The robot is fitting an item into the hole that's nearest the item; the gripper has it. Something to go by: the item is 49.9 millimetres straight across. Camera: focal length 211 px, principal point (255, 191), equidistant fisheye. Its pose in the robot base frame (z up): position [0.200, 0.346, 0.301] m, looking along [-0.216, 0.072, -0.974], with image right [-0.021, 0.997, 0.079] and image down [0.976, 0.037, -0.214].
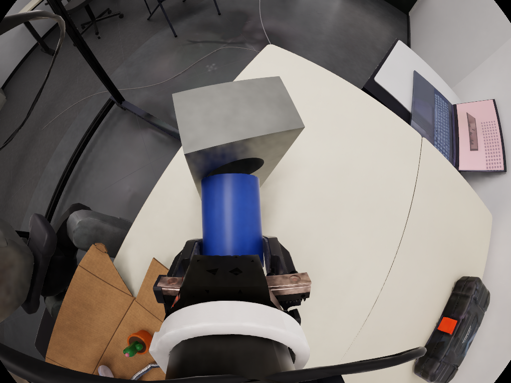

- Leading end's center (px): (230, 180)
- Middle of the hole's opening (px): (235, 171)
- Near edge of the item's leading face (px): (226, 173)
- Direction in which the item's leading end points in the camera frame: [-0.06, -0.98, 0.17]
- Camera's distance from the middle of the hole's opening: 18.5 cm
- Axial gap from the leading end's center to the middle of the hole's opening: 6.8 mm
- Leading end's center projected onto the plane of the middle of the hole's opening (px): (227, 173)
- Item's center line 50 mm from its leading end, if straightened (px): (248, 236)

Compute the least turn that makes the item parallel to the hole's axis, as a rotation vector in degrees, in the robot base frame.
[1, -2, 15]

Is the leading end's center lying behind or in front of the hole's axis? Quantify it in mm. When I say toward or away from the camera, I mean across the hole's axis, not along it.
Hard to tell from this view: probably between 10.0 mm in front and 2.0 mm behind. I'd look again from closer, or from another side.

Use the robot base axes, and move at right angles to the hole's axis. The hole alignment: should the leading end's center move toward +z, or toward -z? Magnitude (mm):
Can't tell exactly from this view: probably between 10.0 mm -z and 3.0 mm +z. I'd look again from closer, or from another side.

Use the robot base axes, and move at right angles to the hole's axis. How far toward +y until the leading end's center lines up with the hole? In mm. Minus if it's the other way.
+6.4

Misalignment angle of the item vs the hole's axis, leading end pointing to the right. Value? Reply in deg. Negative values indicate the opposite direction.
+15

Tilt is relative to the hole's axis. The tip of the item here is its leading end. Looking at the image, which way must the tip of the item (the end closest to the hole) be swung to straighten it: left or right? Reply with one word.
left

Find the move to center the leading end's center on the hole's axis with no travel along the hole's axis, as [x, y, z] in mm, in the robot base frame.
[-2.3, 6.4, -0.7]
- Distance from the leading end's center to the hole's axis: 6.8 mm
